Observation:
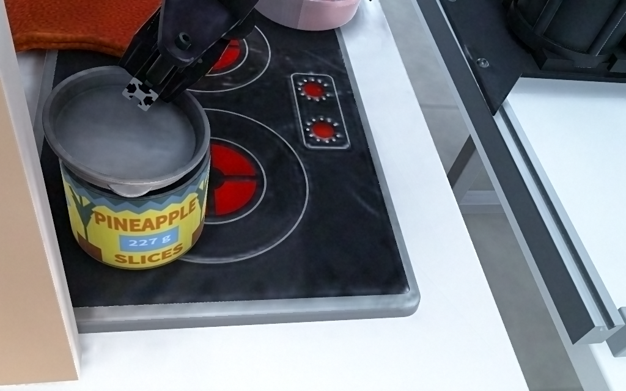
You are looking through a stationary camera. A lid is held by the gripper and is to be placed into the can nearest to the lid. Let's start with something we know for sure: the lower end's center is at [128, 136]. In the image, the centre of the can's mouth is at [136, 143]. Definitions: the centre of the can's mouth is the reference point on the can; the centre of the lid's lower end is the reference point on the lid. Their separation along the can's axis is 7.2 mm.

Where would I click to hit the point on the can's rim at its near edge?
[139, 197]

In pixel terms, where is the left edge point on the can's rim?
[62, 144]

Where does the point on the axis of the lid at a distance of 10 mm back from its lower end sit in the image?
[130, 120]

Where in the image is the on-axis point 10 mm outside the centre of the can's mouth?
[136, 126]

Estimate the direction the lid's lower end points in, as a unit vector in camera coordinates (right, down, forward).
[-0.32, 0.60, 0.73]

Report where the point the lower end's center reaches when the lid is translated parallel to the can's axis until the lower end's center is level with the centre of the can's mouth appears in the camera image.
[128, 148]

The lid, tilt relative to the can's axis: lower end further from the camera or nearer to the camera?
Further

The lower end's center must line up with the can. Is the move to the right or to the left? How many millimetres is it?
3.5 mm right

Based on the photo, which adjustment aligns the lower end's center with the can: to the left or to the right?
Right

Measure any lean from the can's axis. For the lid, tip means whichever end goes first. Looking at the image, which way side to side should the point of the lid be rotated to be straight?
Right

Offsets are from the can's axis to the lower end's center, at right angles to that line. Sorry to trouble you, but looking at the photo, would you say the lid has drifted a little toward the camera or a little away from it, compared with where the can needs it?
toward

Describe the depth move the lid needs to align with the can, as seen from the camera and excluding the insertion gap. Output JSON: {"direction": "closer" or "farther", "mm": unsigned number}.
{"direction": "farther", "mm": 3.2}
